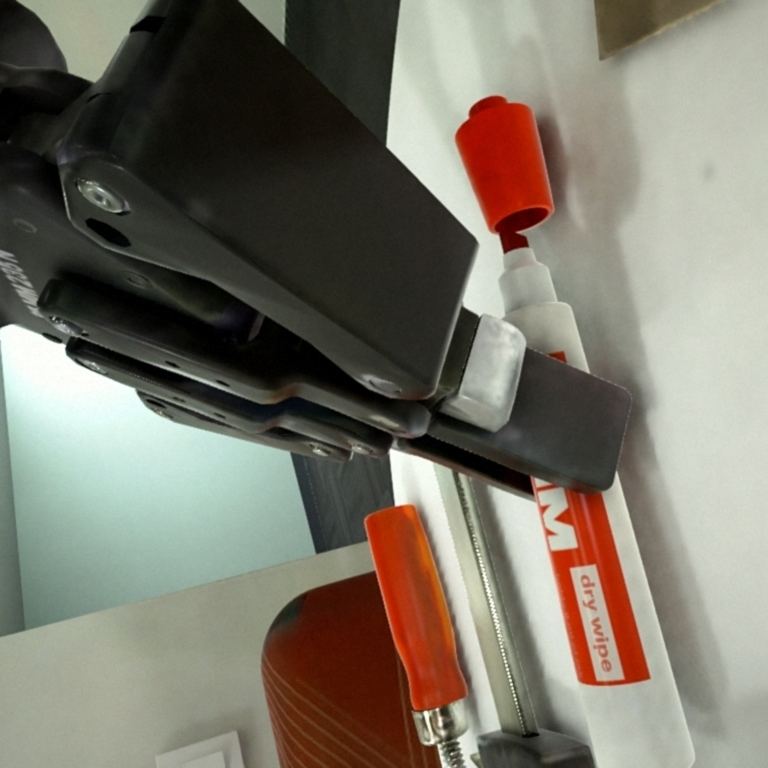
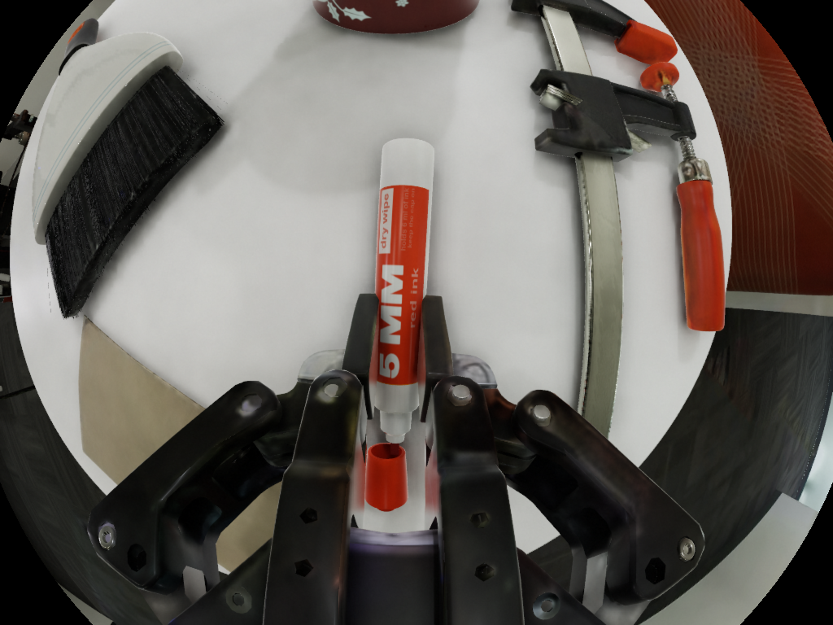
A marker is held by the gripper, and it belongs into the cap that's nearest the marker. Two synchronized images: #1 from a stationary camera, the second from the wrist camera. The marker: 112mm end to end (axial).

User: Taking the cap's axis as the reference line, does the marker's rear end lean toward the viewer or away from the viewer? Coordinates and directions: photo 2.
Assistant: Toward
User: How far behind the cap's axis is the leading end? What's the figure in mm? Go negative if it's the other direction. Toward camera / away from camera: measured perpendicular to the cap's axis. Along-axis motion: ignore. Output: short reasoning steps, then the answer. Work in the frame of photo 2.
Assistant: Photo 2: leading end at (394, 452), cap at (386, 451)
Photo 1: leading end at (507, 230), cap at (521, 220)
Let g be the gap along the axis, d the offset away from photo 2's camera, and s the offset to the right in photo 2
s ≈ 3.2 mm
In photo 2 it looks -0.5 mm out along the axis: 0.86 g + 0.5 d - 0.01 s = -0.5
In photo 1 it looks -3.4 mm across the axis (right is positive): 0.87 d - 0.5 s = -3.4
Solving: g = 0.7 mm, d = -2.1 mm
So: -2.1
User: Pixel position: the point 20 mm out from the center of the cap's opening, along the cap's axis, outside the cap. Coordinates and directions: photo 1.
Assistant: (546, 305)
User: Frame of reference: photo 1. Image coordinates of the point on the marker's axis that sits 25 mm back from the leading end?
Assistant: (534, 337)
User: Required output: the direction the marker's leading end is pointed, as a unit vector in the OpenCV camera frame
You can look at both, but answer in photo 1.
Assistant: [-0.20, -0.96, 0.20]
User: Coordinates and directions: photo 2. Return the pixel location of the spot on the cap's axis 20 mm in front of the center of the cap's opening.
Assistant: (387, 404)
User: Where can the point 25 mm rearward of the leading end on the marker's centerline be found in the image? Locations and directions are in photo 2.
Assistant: (396, 393)
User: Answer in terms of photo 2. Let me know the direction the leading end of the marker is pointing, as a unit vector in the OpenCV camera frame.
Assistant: [-0.05, 0.99, 0.11]
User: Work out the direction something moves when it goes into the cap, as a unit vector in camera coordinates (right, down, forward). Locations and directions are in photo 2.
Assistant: [-0.04, 1.00, 0.08]
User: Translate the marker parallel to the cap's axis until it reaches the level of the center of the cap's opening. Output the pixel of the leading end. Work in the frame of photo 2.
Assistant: (394, 454)
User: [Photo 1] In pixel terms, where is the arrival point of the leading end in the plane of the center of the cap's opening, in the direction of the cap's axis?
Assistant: (507, 228)
